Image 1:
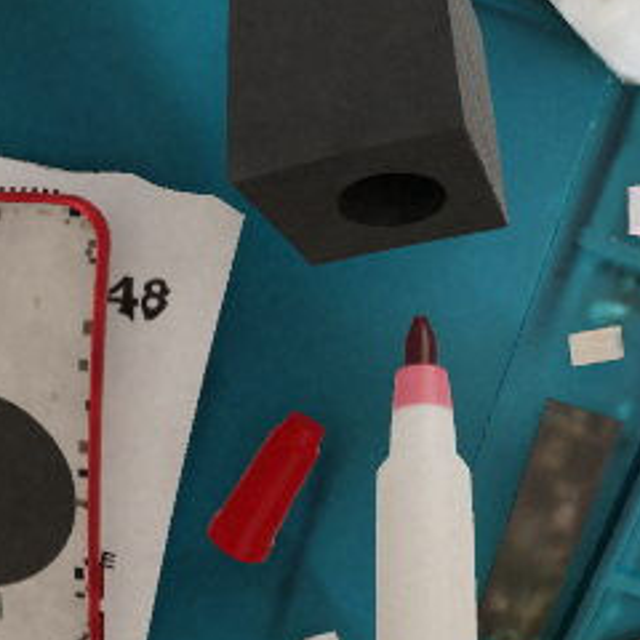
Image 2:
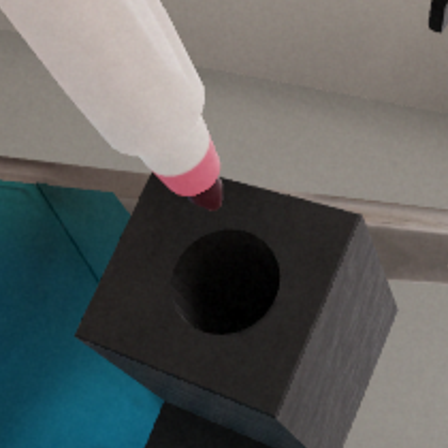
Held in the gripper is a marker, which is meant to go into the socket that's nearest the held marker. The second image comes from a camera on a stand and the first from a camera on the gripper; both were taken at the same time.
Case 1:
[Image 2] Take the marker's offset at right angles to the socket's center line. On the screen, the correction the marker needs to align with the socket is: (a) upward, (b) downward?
(b) downward
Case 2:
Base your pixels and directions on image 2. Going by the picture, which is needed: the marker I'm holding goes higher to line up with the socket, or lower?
lower
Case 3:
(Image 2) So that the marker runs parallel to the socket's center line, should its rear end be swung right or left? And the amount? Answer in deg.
1° right
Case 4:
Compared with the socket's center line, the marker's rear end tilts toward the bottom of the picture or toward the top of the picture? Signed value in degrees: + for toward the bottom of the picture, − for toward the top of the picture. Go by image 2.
-4
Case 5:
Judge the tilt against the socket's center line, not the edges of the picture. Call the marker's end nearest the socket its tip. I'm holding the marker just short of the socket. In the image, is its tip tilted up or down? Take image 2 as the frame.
Down
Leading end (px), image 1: (420, 314)
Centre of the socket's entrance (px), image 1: (392, 200)
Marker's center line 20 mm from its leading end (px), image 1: (423, 458)
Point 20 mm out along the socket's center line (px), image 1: (402, 325)
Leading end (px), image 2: (215, 205)
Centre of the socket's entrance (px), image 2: (223, 280)
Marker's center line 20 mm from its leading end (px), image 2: (157, 116)
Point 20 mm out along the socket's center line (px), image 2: (179, 225)
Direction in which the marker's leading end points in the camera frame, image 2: [0.44, 0.44, 0.78]
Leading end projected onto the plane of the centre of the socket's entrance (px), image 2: (256, 265)
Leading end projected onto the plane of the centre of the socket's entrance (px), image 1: (408, 184)
